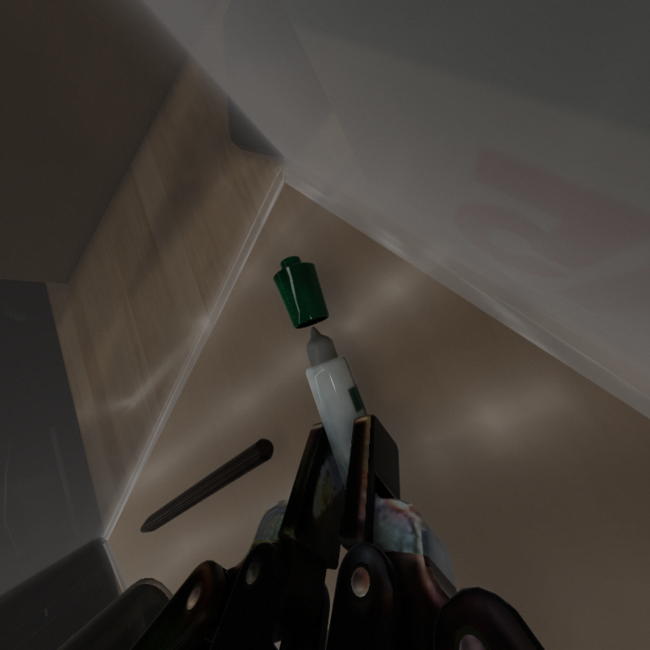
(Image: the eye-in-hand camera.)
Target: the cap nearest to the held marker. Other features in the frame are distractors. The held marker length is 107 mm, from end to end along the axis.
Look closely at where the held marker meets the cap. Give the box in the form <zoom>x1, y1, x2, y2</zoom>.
<zoom>230, 270, 390, 430</zoom>
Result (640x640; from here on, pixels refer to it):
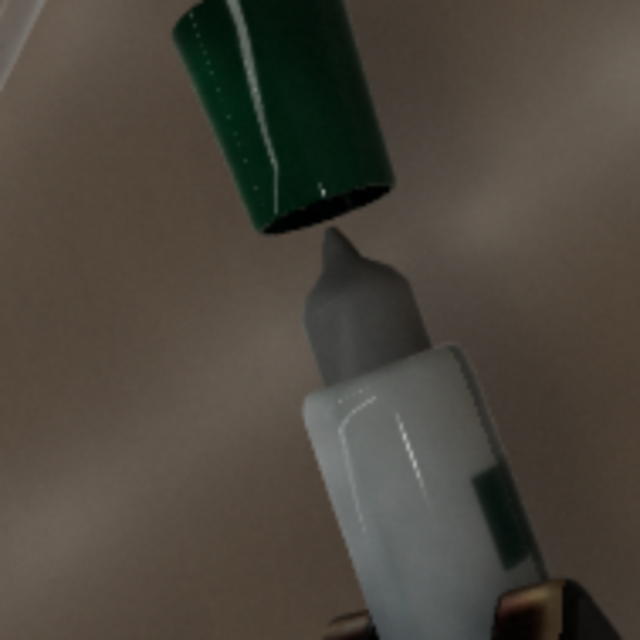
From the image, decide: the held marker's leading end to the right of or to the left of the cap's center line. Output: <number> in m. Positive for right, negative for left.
-0.0004
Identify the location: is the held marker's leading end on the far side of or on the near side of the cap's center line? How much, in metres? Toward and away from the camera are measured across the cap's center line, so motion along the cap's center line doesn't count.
Unclear from this view: somewhere between 0.0060 m to the near side and 0.0040 m to the far side. I'd look again from closer, or from another side.
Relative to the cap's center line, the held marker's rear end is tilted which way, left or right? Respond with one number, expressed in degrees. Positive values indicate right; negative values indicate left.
0
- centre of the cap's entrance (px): x=327, y=209
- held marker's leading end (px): x=329, y=227
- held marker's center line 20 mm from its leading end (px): x=396, y=415
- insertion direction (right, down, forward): [-0.34, -0.93, 0.12]
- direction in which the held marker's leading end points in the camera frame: [-0.34, -0.93, 0.14]
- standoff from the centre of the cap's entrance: 0.0014 m
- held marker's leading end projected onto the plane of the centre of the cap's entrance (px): x=324, y=214
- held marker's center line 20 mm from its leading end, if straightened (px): x=396, y=414
